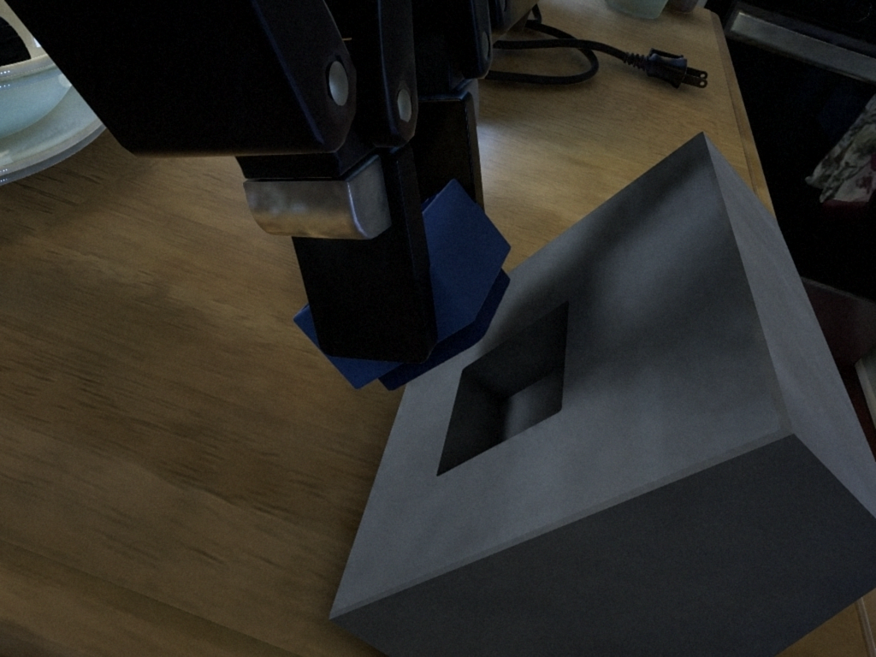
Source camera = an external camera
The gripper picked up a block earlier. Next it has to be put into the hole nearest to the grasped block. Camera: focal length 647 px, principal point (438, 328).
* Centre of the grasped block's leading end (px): (451, 334)
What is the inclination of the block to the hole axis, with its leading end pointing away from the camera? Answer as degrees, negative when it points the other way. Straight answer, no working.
-5.1
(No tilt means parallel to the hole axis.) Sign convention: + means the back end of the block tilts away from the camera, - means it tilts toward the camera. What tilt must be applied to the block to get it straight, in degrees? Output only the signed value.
-5.1
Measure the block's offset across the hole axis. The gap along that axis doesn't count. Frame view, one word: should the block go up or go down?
down
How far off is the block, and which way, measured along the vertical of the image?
1.1 mm toward the top
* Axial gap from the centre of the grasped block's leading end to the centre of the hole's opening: 14.6 mm
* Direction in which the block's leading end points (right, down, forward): [0.63, 0.74, 0.23]
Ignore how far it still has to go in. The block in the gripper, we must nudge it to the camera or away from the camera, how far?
To the camera, 4.8 mm.
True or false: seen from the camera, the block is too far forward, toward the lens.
False
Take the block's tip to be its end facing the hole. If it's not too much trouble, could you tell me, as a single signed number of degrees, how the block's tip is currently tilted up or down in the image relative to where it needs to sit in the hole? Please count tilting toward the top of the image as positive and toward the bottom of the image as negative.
-9.0°
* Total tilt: 10.3 degrees
